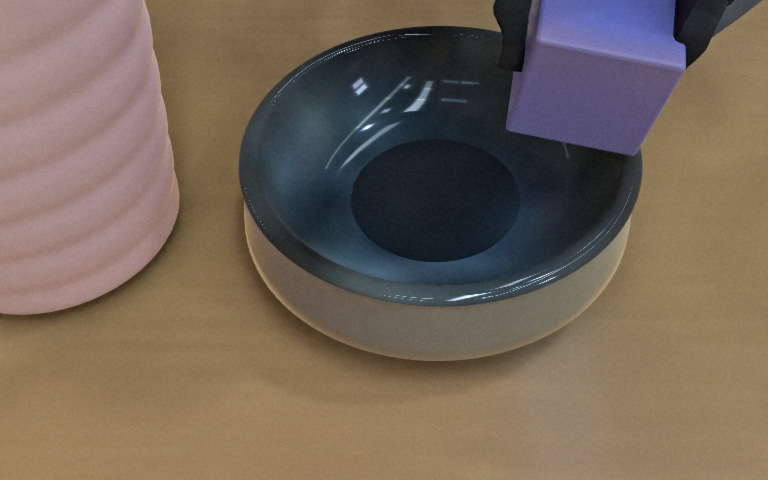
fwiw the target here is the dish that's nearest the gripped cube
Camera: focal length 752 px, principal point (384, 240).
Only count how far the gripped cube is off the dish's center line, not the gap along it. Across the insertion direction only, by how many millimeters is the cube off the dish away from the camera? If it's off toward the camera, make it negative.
+13 mm

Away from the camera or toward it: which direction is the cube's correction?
Toward the camera.

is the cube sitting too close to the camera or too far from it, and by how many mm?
too far from the camera, 13 mm

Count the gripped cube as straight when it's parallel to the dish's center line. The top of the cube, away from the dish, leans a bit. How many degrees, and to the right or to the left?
7° to the right

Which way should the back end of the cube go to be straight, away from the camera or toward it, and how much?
Away from the camera, 8 degrees.

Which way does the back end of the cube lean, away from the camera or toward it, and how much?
Toward the camera, 8 degrees.

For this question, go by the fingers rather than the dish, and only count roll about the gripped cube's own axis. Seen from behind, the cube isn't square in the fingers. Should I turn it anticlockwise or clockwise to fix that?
anticlockwise

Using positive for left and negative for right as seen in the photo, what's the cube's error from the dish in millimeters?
-30 mm

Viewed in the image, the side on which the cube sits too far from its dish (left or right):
Right
